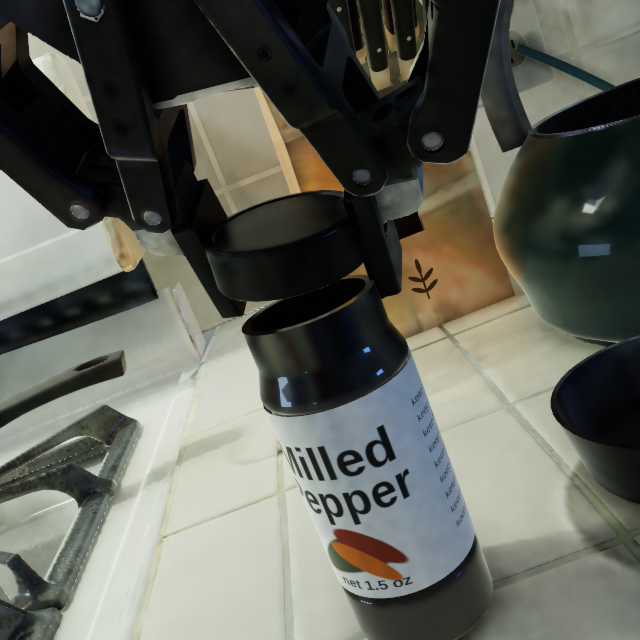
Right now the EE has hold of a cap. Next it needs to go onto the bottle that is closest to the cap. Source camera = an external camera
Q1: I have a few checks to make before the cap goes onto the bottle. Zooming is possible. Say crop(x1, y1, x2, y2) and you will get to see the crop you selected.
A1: crop(170, 170, 400, 400)
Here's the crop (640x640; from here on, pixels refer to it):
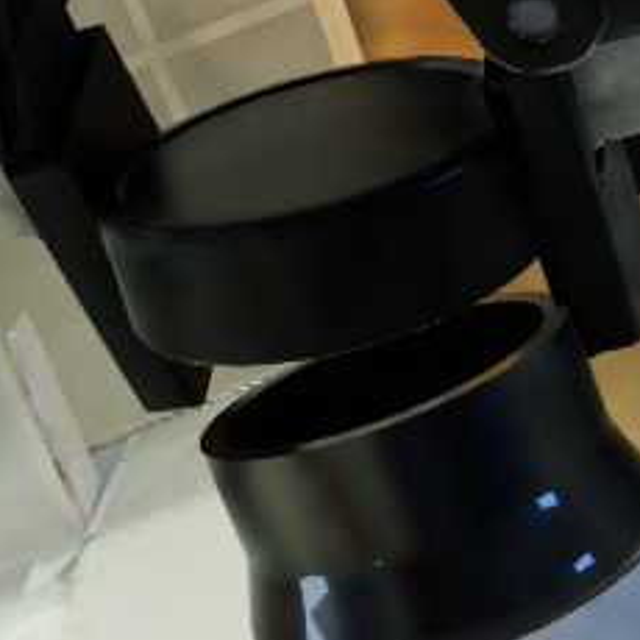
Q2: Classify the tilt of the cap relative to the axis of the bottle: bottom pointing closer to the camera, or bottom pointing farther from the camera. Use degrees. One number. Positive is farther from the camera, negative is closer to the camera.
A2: 11
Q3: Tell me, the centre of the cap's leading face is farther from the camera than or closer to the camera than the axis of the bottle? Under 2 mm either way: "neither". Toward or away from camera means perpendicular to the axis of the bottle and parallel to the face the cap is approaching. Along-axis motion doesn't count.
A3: Farther
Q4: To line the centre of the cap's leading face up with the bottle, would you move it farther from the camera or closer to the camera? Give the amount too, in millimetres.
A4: Closer, 5.1 mm
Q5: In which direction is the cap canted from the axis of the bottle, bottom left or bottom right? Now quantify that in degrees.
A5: Left, 6 degrees
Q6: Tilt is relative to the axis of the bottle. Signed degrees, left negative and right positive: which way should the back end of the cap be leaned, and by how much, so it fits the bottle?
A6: -6°
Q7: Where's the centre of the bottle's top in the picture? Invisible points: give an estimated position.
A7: (382, 371)
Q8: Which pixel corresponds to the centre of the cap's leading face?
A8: (344, 263)
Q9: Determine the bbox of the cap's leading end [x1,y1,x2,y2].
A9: [133, 173, 558, 368]
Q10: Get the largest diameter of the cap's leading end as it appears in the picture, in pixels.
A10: 440 px
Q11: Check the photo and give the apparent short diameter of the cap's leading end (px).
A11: 161 px
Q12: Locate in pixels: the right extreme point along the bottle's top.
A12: (567, 298)
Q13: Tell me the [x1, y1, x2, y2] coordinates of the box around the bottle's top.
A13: [197, 290, 568, 461]
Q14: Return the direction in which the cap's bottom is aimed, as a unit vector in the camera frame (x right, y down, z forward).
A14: [0.24, 0.87, 0.44]
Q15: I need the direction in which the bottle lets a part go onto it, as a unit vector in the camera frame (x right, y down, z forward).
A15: [0.35, 0.90, 0.27]
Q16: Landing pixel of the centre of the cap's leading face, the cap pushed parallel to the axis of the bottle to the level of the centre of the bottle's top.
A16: (382, 358)
